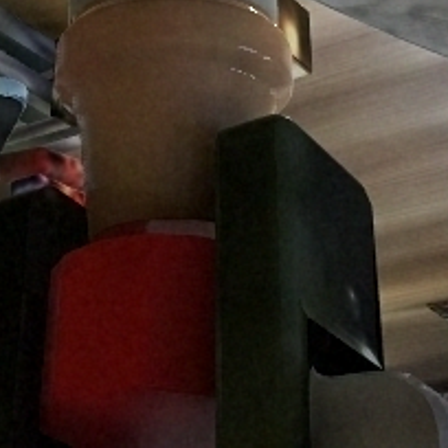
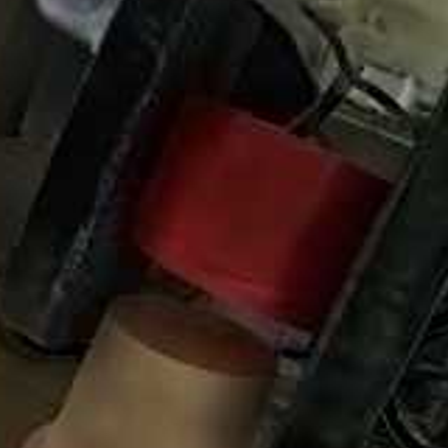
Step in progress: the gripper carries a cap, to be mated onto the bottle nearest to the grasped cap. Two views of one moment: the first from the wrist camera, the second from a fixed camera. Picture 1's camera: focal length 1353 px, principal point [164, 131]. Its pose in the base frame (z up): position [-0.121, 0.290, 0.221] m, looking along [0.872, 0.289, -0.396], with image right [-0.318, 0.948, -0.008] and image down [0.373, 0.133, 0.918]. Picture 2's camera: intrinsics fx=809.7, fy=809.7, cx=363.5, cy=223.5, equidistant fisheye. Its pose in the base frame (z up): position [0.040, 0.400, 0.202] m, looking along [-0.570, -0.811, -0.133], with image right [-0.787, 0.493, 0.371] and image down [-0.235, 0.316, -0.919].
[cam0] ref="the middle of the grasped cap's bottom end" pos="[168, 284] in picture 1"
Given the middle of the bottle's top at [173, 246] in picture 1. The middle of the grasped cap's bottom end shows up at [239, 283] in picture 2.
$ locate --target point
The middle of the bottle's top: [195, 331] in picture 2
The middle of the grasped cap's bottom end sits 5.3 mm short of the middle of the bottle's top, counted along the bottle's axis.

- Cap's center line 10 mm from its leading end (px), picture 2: [281, 191]
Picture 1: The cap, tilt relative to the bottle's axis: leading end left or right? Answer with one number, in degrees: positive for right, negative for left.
1
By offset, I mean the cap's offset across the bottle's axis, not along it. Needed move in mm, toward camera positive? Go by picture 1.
-3.9 mm
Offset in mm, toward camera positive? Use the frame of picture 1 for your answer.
3.9 mm
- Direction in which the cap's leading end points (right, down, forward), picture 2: [-0.42, 0.91, 0.03]
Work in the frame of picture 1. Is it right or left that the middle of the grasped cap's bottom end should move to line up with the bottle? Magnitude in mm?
0.4 mm right
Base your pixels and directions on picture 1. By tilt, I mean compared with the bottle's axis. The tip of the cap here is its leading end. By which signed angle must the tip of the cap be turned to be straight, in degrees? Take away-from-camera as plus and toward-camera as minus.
-7°
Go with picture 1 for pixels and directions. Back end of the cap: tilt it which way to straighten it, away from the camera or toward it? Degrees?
Away from the camera, 7°
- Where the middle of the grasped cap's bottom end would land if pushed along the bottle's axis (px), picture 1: [169, 234]
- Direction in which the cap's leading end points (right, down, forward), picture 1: [0.03, -0.87, 0.50]
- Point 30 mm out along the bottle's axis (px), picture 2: [307, 37]
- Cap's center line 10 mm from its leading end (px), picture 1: [166, 379]
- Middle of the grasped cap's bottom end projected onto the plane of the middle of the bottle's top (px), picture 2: [221, 330]
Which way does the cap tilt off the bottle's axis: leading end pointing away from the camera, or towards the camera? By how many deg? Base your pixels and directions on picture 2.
6° towards
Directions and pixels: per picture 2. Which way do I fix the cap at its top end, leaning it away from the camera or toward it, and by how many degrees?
Toward the camera, 6°
